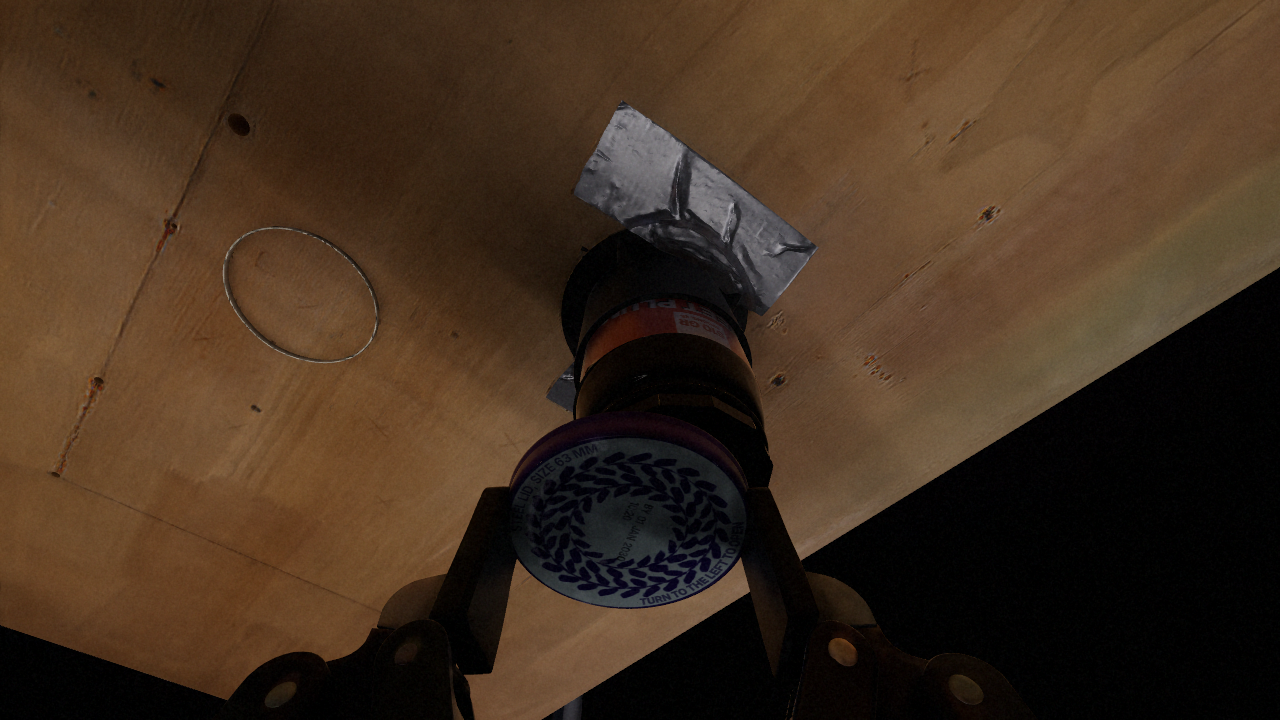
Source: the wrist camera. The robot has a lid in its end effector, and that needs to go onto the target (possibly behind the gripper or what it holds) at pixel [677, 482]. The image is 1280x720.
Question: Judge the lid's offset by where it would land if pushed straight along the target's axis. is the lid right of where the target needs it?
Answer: no
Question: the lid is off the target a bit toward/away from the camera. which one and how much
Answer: toward, 4.6 mm
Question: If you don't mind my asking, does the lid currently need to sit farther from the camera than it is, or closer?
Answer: farther
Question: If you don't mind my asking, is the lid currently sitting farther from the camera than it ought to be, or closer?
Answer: closer
